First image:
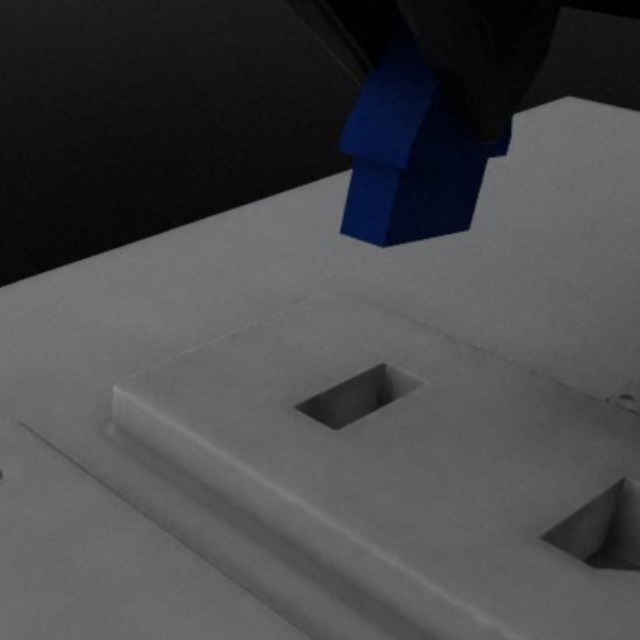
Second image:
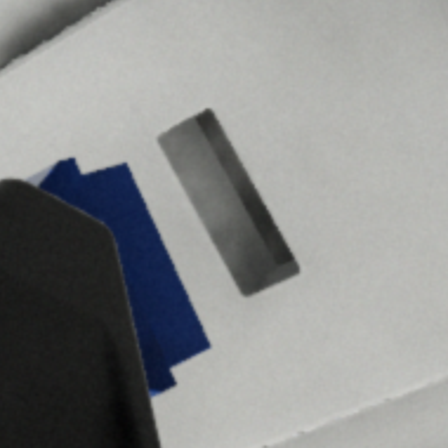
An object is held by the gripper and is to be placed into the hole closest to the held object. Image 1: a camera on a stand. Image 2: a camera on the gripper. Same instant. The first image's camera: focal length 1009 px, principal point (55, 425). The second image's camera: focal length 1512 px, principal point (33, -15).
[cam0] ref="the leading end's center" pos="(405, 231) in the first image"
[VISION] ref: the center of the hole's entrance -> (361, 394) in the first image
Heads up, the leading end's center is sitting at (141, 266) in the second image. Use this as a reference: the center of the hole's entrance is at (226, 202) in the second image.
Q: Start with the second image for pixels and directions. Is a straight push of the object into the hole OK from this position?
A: No. Swing the object's tail end 6 deg right and 6 deg down in the image, pivoting on its leading end. Move the object 1.7 mm left and 1.5 mm down in the image. Then guide it straight in.

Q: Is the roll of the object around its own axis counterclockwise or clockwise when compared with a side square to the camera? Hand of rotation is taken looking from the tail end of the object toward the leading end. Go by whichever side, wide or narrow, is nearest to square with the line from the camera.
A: Counterclockwise

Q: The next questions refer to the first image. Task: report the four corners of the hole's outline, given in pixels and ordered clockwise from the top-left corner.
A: (292, 406), (384, 361), (428, 382), (336, 430)

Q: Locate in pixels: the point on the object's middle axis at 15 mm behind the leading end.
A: (435, 107)

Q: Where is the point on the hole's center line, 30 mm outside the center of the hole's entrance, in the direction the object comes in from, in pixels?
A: (396, 185)

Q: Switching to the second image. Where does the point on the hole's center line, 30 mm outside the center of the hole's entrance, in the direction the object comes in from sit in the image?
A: (97, 298)

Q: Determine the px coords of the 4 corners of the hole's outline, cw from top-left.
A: (154, 135), (209, 105), (302, 272), (243, 298)

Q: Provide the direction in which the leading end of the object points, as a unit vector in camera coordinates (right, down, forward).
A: [0.57, -0.05, 0.82]

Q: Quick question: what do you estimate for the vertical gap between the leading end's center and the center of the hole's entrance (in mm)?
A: 24.6 mm

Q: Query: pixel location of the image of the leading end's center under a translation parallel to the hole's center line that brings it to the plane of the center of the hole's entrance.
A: (242, 191)

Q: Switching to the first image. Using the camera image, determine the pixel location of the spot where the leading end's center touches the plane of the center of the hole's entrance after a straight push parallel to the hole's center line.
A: (376, 400)
